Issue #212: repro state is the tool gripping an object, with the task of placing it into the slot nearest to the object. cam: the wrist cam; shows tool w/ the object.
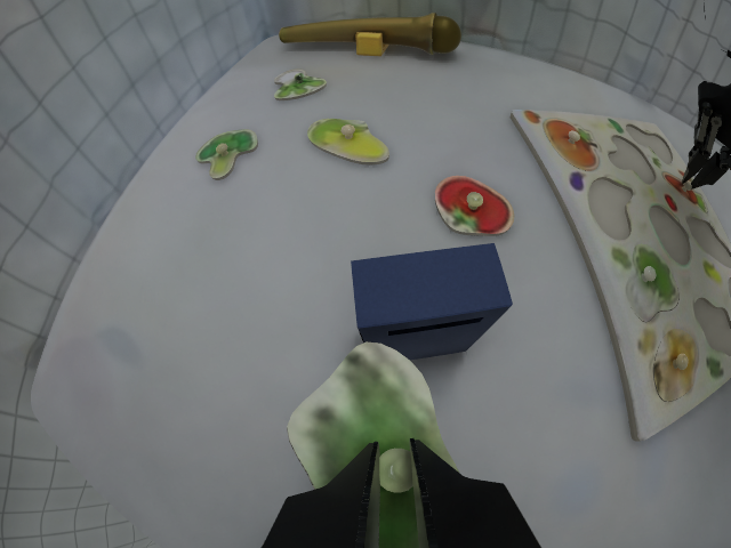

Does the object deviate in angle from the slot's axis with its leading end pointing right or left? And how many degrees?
left, 1 deg
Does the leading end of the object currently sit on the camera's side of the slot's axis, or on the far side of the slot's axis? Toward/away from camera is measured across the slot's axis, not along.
camera's side
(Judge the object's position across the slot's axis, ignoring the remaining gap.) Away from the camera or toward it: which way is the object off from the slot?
toward
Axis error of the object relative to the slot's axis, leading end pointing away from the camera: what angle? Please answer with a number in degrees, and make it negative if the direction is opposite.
+12
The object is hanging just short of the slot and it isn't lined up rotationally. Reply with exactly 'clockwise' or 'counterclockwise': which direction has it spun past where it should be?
clockwise
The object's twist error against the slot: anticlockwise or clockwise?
The twist error is clockwise.
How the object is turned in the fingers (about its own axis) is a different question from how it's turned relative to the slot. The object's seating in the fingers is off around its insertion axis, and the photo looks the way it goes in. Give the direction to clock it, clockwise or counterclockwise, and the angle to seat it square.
counterclockwise, 24°
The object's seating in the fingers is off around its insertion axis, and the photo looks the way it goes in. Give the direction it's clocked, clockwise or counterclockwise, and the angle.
clockwise, 24°
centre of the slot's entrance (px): (436,326)
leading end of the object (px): (371,344)
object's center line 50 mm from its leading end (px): (389,507)
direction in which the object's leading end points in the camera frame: [-0.09, -0.78, 0.62]
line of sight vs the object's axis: 65 deg
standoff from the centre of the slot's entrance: 7.2 mm
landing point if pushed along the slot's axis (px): (369,323)
